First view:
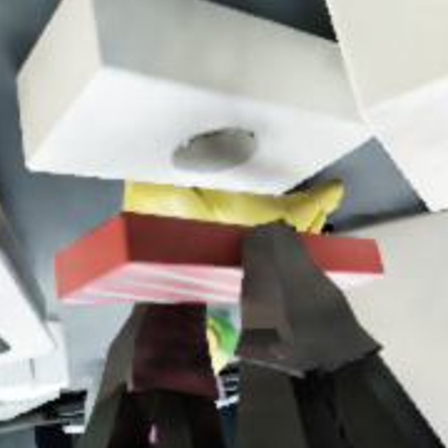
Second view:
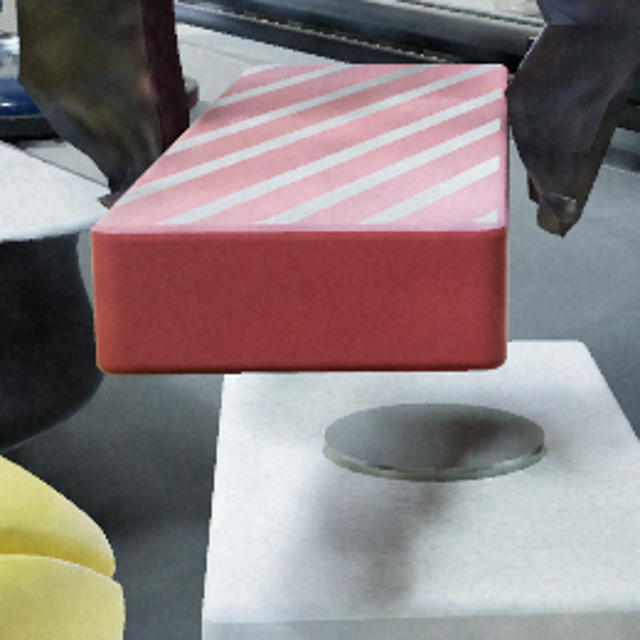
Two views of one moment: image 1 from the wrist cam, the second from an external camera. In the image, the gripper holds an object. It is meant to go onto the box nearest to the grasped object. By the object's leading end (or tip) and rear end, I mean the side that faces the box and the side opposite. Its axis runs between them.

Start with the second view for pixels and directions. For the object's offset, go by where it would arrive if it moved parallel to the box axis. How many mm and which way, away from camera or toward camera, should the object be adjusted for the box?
6.6 mm away from the camera.
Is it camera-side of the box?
Yes.
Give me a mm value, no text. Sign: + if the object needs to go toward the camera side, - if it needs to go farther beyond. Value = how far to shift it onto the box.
-6.6
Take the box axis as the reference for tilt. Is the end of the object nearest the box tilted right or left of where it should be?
right
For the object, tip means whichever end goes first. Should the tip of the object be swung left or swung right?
It should be swung left.
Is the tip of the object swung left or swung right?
It's swung right.
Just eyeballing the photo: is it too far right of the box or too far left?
It's too far left.
